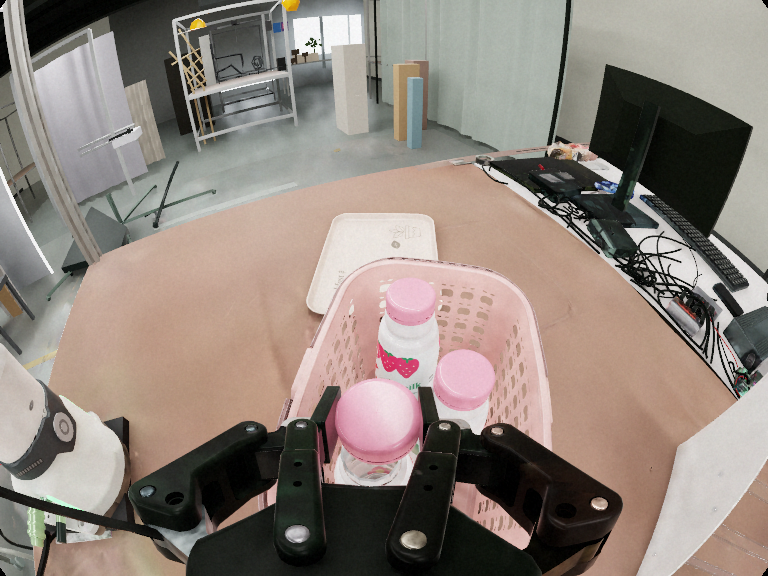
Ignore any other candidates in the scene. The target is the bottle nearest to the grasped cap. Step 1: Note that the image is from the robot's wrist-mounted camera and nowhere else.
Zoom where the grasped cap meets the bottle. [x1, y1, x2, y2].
[300, 370, 430, 500]
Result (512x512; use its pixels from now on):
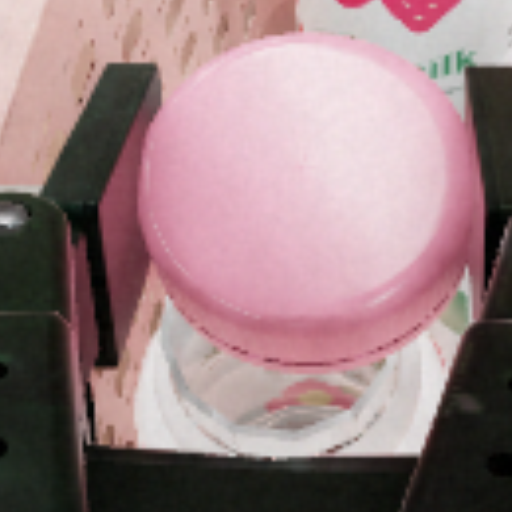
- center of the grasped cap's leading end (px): (311, 223)
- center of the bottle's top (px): (279, 327)
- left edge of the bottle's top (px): (158, 338)
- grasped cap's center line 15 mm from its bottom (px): (305, 173)
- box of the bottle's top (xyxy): [160, 221, 399, 438]
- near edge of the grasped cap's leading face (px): (332, 372)
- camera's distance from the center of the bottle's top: 19.0 cm
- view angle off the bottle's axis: 18°
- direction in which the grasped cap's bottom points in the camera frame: [0.04, 0.74, 0.68]
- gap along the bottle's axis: 28 mm
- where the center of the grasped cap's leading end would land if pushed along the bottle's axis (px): (317, 296)

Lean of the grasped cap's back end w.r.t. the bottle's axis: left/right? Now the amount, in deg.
left, 1°

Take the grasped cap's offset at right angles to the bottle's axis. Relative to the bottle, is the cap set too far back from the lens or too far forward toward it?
Too far back from the lens, 4 mm.

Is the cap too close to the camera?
No.

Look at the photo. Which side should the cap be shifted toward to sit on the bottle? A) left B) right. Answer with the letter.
A

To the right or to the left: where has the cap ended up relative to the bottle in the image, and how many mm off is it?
To the right, 6 mm

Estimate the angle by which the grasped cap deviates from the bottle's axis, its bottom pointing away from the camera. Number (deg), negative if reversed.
-1
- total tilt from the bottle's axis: 1°
